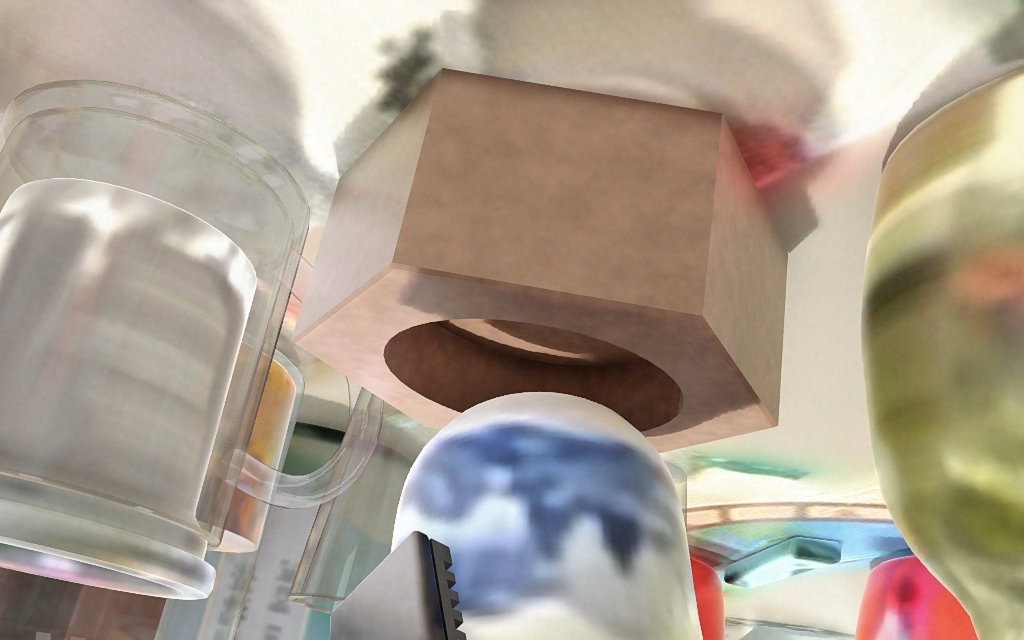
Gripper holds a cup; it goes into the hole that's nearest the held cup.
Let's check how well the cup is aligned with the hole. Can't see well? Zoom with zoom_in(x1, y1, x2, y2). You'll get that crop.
zoom_in(230, 70, 800, 640)
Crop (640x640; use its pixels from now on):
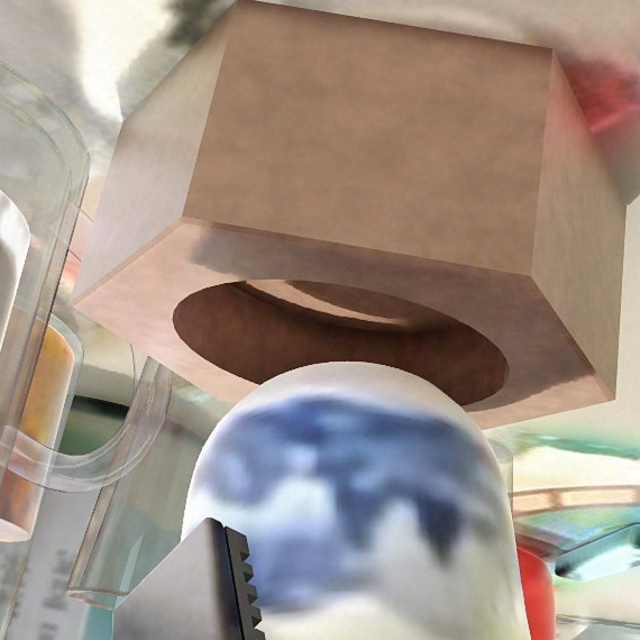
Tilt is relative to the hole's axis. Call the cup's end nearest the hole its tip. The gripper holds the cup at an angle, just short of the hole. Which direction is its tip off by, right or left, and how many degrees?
Left, 8 degrees
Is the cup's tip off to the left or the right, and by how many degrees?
The left, 8°
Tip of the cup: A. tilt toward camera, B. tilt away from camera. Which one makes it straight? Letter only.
A
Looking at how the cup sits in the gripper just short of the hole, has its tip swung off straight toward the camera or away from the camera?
Its tip has swung 17° away from the camera.
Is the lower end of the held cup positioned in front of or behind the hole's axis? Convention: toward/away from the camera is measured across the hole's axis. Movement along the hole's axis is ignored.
Behind
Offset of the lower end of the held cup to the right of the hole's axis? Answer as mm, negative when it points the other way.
3.7
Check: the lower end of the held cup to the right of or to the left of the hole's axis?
Right
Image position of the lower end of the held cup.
(347, 419)
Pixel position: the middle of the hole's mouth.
(338, 353)
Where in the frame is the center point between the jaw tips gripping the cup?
(208, 590)
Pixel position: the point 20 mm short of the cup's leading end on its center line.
(347, 513)
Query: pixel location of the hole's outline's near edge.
(348, 285)
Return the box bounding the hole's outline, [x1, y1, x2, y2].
[172, 279, 509, 410]
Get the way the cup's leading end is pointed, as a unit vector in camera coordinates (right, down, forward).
[0.02, -0.76, 0.65]
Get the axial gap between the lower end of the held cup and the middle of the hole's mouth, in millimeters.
8.1 mm
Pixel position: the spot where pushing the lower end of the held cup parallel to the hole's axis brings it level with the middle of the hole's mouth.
(353, 380)
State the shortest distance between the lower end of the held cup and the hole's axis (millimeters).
14.2 mm
